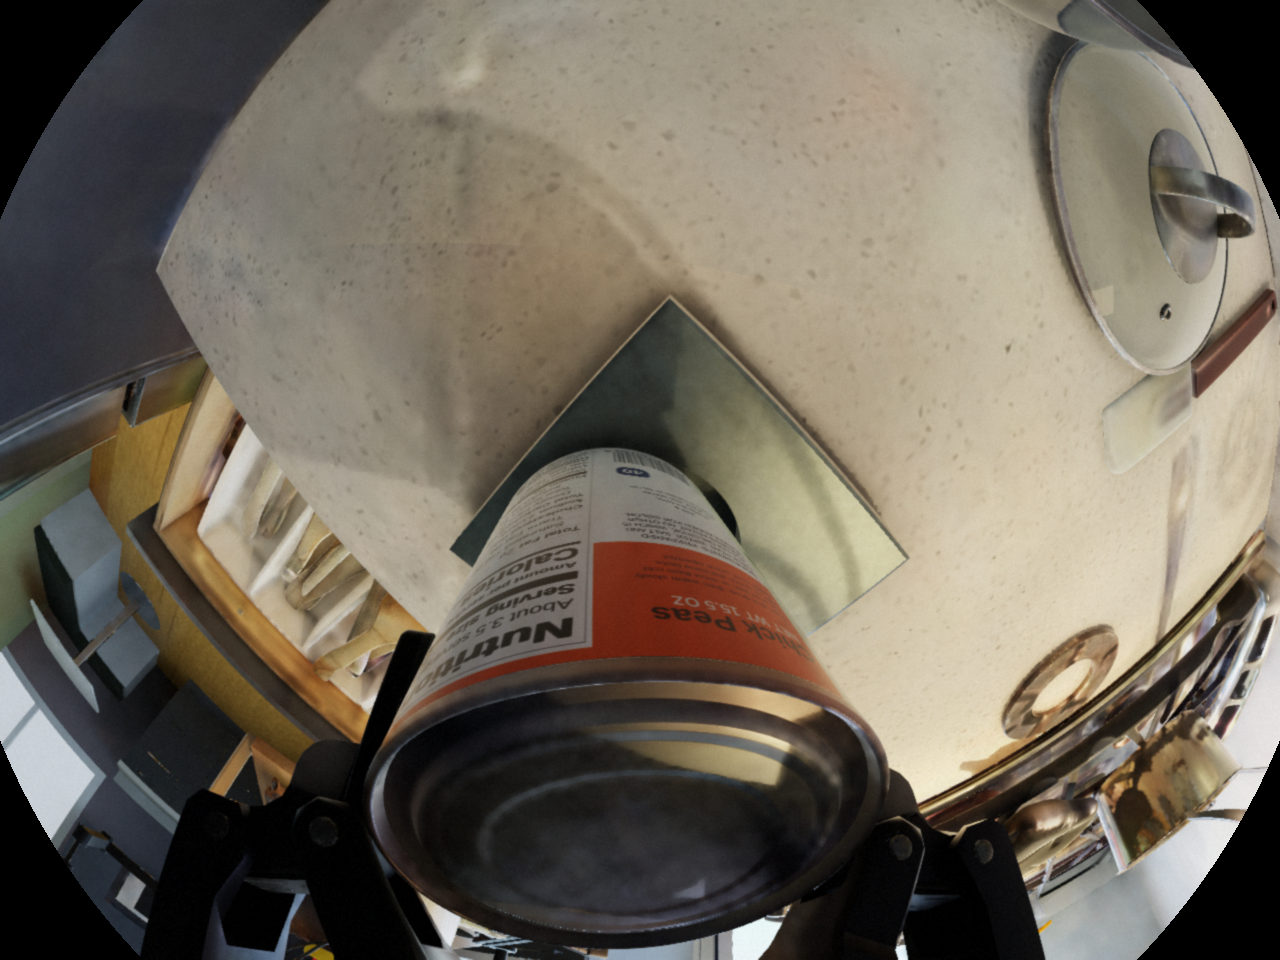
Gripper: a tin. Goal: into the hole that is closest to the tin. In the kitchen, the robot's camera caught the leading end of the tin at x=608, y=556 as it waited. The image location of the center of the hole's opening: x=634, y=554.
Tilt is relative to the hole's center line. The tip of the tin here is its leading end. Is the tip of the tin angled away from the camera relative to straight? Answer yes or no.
yes
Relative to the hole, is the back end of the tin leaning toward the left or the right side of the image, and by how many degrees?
Toward the right side, 7 degrees
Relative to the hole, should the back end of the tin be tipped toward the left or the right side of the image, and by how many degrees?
Toward the left side, 7 degrees
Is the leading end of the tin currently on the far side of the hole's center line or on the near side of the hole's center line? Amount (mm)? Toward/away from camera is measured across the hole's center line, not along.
4 mm to the near side
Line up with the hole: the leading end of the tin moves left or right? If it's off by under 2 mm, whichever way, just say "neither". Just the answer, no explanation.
Right
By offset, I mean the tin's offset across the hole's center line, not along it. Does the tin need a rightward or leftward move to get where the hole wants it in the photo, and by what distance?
Rightward, 9 mm
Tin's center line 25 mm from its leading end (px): x=611, y=591
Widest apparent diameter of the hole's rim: 210 px
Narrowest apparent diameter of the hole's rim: 175 px
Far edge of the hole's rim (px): x=619, y=630
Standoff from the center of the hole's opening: 10 mm
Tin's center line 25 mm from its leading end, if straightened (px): x=598, y=603
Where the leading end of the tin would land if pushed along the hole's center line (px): x=612, y=541
